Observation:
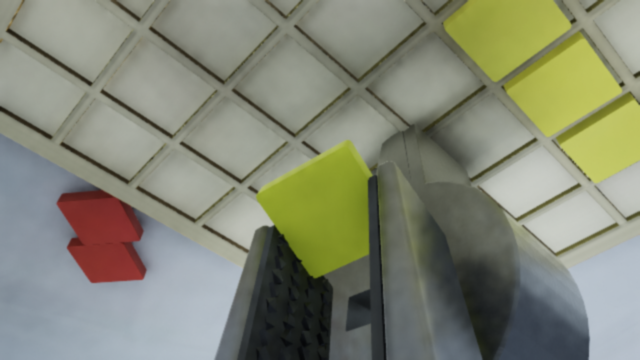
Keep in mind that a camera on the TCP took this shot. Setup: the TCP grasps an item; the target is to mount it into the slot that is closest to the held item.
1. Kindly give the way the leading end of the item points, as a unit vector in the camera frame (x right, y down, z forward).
[0.53, 0.81, 0.24]
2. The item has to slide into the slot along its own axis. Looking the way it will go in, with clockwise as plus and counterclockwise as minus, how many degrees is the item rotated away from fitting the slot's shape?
-14°
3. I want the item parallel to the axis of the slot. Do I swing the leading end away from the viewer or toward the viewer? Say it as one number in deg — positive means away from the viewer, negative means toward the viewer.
10
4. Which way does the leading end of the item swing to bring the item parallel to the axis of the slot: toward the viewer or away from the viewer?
Away
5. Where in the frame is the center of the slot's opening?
[389, 298]
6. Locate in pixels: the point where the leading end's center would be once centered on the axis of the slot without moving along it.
[342, 268]
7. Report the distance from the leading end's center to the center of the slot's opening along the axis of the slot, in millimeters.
17.2 mm
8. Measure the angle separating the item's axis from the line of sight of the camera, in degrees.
67°
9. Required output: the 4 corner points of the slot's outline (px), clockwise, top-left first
[348, 297], [438, 262], [439, 300], [345, 332]
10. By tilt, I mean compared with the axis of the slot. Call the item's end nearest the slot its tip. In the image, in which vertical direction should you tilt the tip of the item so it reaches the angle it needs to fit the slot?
Up
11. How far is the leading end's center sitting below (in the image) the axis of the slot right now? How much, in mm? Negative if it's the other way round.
-4.9
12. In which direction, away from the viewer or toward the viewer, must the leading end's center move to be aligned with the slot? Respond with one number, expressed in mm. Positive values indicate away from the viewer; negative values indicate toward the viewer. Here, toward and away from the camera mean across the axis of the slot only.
2.6
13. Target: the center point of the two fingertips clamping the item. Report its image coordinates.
[349, 235]
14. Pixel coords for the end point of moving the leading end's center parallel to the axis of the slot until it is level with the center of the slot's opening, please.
[405, 285]
